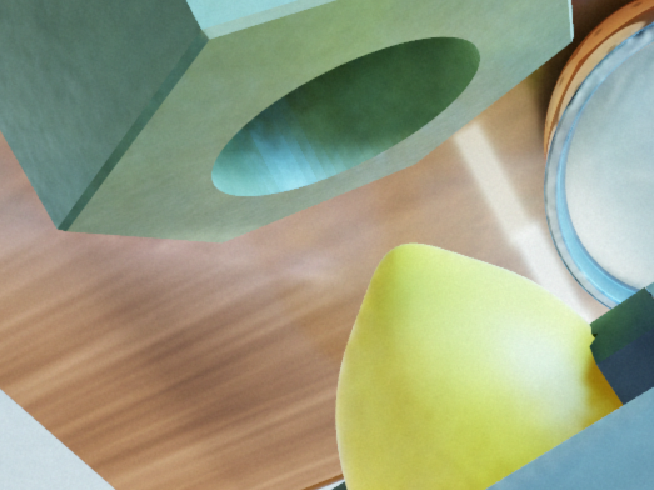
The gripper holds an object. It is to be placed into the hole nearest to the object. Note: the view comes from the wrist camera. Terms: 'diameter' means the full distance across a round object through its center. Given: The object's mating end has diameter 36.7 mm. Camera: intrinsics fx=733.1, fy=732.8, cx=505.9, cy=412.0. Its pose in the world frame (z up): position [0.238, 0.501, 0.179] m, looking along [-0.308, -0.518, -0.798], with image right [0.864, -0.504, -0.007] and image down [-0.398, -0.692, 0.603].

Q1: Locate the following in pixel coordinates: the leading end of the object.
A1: [396, 247]
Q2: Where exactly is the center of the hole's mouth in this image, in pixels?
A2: [350, 125]
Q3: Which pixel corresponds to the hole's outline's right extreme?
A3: [480, 60]
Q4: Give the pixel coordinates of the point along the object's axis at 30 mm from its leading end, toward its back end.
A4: [495, 447]
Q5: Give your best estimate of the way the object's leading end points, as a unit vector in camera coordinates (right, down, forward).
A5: [-0.44, -0.89, -0.08]
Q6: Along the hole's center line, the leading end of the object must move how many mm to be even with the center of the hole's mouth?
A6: 16.6 mm
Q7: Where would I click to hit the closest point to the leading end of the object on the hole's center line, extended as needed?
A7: [409, 240]
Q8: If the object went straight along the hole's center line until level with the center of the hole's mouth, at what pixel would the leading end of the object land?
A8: [336, 131]
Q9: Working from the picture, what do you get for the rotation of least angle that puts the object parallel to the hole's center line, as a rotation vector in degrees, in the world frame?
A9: [2, 0, 0]
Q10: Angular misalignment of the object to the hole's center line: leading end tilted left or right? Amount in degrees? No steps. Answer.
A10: Right, 1°
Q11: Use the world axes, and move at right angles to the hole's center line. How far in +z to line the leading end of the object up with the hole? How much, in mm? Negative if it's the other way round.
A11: -0.6
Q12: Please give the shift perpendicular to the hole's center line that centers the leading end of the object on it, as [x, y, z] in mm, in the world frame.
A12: [1.9, -0.3, -0.6]
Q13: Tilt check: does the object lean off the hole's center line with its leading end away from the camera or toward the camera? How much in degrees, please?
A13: Away, 2°
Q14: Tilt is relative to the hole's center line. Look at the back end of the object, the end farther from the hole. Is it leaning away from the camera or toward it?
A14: Toward it
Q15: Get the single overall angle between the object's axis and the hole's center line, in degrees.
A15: 2°
